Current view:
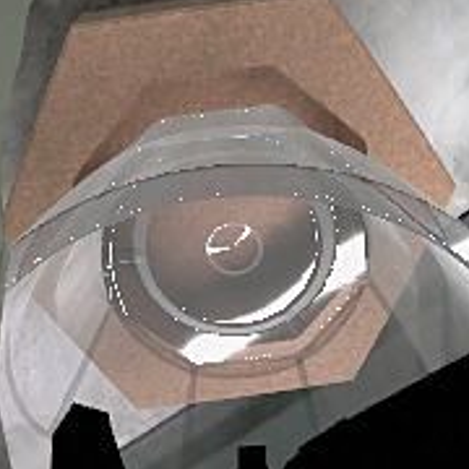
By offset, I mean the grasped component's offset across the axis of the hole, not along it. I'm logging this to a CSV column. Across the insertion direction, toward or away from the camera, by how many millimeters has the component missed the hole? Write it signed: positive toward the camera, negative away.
-3.7
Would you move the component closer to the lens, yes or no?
Yes
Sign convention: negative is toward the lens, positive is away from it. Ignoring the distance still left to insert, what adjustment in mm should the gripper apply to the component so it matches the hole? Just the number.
-3.7
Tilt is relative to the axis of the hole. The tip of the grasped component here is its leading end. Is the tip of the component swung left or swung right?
It's swung right.
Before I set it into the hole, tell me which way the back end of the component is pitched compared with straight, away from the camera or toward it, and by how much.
Toward the camera by 2°
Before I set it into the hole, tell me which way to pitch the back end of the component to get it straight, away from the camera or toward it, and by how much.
Away from the camera by 2°
